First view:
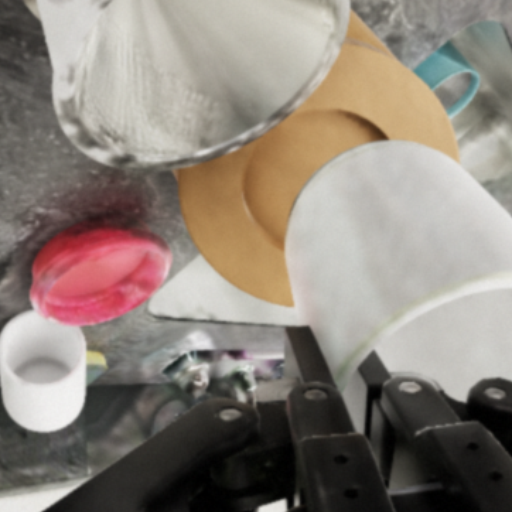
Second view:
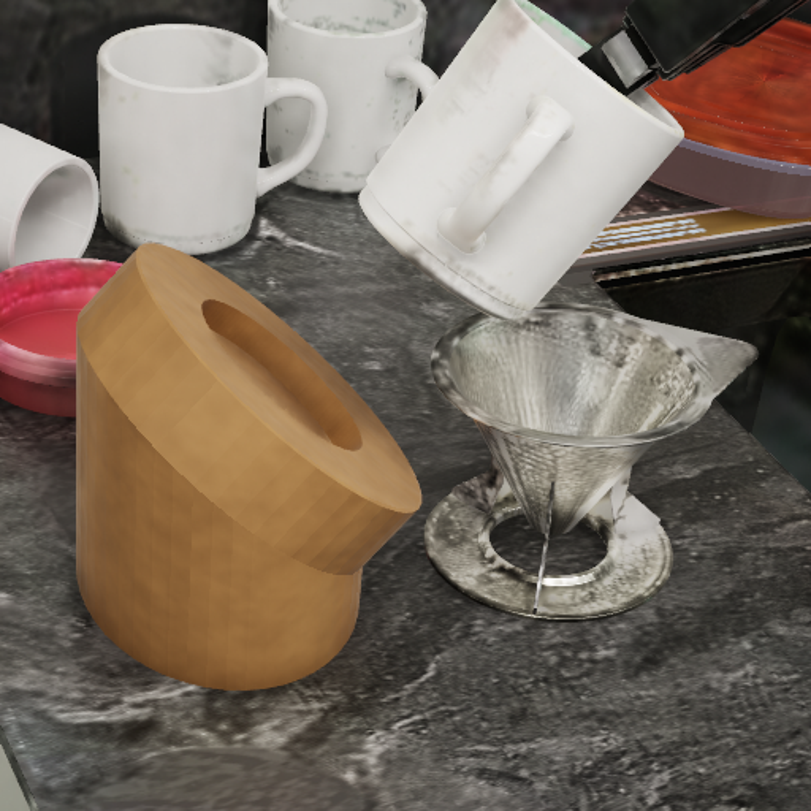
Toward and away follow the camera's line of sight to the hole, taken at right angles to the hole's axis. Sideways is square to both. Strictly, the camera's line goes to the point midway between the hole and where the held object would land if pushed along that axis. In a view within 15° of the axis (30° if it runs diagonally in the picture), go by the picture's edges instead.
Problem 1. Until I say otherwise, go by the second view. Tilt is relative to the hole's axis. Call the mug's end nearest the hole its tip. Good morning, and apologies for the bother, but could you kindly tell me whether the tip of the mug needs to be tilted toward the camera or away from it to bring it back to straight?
Toward
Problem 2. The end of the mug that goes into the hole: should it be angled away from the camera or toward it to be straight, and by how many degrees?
Toward the camera, 2°
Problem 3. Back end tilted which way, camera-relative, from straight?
Toward the camera.
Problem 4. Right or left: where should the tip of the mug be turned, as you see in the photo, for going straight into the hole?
left
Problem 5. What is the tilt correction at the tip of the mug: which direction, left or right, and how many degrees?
Left, 5°
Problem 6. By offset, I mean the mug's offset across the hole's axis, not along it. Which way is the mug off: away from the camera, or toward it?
toward
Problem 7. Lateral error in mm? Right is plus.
12.1 mm
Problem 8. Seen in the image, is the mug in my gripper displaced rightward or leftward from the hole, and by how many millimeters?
Rightward, 12.1 mm
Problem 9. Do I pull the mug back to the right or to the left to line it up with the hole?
left
